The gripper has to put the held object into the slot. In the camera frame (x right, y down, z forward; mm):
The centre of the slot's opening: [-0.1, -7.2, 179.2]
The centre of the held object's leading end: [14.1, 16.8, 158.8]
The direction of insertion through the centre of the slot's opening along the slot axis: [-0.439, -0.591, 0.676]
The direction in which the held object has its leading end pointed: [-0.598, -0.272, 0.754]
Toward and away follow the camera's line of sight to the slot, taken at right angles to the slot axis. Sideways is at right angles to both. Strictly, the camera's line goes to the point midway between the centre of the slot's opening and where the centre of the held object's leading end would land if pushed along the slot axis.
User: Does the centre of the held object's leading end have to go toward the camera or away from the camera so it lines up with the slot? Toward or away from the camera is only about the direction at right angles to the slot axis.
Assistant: Toward

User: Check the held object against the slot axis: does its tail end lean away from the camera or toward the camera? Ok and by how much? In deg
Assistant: Toward, 10 degrees

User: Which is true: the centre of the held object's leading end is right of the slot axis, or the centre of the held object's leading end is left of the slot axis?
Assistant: Left

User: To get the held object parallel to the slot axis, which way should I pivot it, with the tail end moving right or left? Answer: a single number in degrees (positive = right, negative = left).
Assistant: -19
